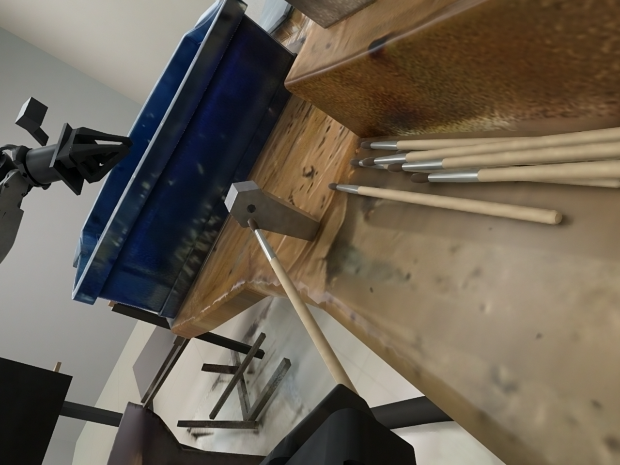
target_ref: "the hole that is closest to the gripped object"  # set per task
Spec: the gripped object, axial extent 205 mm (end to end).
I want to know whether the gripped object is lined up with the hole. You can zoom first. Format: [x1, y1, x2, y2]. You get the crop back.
[190, 170, 290, 270]
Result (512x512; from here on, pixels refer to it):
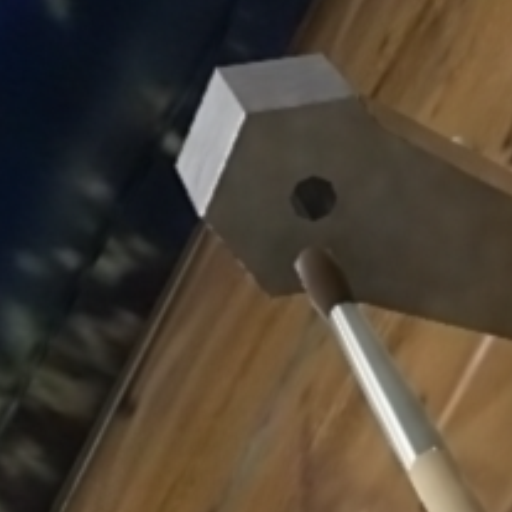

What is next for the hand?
Tilt the gripped object's rear end 6 degrees left and 14 degrees up in the image, pivoting on its leading end. Move the gripped object 4 mm right and 2 mm up in the image. Then slide it straight in.

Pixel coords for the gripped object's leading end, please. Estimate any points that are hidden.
(306,248)

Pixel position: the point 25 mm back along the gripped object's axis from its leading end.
(361,343)

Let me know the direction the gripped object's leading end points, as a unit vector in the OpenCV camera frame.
[-0.40, -0.53, 0.75]

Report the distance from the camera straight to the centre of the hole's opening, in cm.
31.3 cm

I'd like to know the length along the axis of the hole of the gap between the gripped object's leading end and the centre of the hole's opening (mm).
16

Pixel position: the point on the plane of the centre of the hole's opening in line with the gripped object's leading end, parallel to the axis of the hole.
(286,216)

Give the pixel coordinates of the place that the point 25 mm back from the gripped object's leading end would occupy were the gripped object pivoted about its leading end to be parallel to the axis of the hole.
(340,305)
